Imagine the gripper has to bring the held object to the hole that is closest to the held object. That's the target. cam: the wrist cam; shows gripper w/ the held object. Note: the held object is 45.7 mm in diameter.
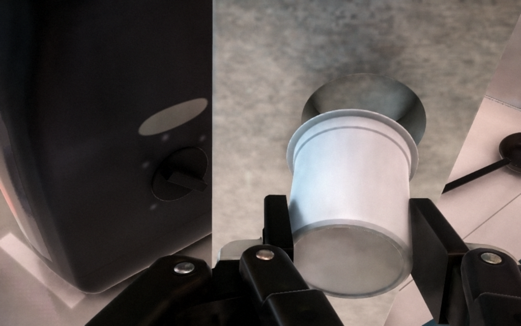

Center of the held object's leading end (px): (351, 158)
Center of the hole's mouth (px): (362, 124)
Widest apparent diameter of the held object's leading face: 131 px
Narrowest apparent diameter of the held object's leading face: 95 px
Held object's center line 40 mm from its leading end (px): (346, 248)
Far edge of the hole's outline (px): (360, 169)
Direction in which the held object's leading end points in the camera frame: [0.15, -0.68, 0.71]
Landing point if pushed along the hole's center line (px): (352, 123)
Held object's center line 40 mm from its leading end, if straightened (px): (347, 248)
